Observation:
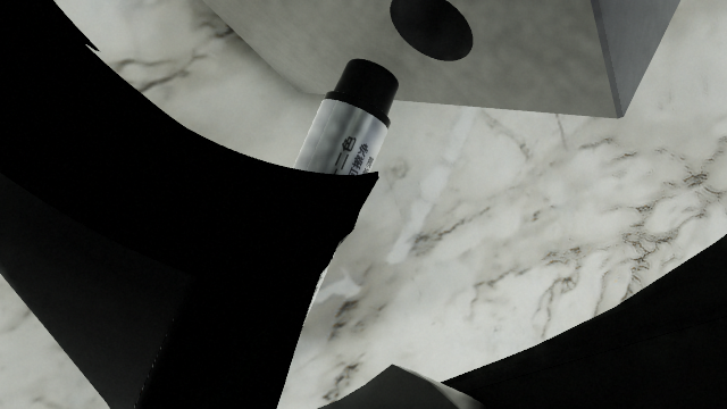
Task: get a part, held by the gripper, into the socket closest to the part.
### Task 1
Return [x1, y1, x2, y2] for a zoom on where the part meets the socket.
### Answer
[230, 0, 480, 250]
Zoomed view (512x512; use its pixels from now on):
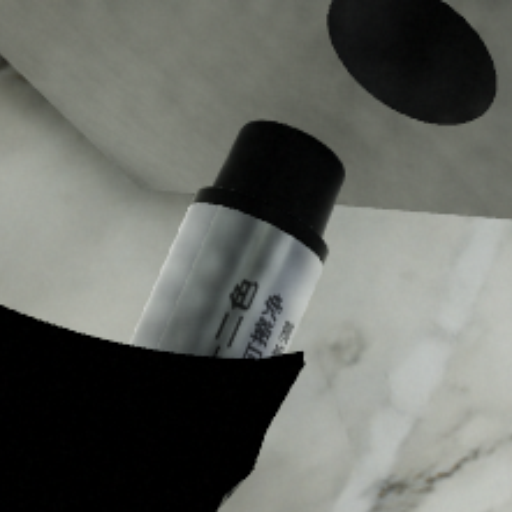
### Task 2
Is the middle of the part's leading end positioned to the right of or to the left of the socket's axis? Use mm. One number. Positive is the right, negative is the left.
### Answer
-3.5
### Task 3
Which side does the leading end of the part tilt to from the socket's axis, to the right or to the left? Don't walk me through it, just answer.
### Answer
Left
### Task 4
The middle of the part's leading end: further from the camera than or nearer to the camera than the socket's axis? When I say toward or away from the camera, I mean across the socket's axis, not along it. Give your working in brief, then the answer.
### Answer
Leading end at (295, 149), socket at (409, 58)
Gap along the axis ≈ 6.3 mm
Pushed straight in, it lands at (335, 85)
Its miss has a component of 64.2 px further from the camera
Scale that way ≈ 7.89 px/mm
Offset = 64.2 / 7.89 = 8.1 mm
Final answer: Further
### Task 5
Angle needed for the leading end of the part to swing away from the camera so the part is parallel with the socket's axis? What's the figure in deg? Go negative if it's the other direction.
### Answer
5
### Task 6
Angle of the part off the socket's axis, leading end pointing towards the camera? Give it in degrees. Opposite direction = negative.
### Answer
5
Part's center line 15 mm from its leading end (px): (217, 327)
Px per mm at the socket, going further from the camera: 9.0
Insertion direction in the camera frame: [0.50, -0.85, 0.16]
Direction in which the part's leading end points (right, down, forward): [0.39, -0.92, 0.06]
